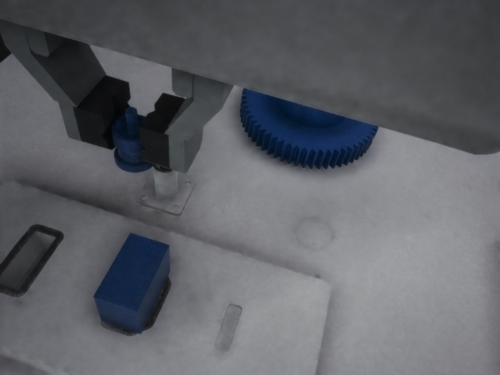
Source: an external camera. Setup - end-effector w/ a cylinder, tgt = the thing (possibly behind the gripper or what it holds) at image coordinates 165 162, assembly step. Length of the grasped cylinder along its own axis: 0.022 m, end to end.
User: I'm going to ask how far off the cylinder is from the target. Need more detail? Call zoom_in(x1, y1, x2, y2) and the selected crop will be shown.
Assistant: zoom_in(60, 90, 190, 220)
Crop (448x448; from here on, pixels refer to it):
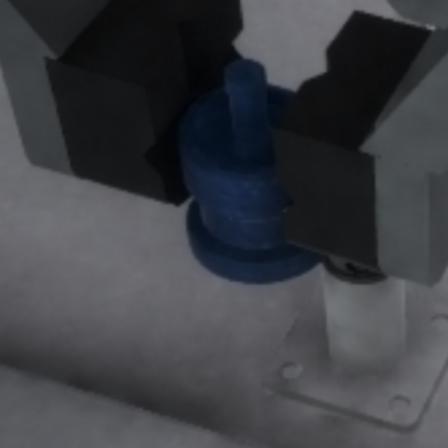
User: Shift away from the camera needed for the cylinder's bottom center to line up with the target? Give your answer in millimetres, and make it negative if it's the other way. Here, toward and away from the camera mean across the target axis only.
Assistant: -3
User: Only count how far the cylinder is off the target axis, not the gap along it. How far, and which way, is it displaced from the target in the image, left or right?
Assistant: 10 mm left
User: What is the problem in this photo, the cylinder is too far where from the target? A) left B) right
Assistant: A
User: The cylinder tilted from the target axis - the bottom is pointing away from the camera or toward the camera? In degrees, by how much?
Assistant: 0°
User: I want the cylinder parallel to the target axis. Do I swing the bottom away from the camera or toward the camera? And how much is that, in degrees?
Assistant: 0°
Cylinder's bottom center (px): (263, 235)
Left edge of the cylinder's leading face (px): (188, 240)
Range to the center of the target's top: 15.6 cm
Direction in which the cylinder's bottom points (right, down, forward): [-0.12, 0.63, 0.76]
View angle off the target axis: 43°
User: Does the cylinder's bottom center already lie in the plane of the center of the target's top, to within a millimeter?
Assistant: Yes
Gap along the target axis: 0 mm
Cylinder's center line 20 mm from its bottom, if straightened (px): (244, 85)
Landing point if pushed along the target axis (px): (263, 236)
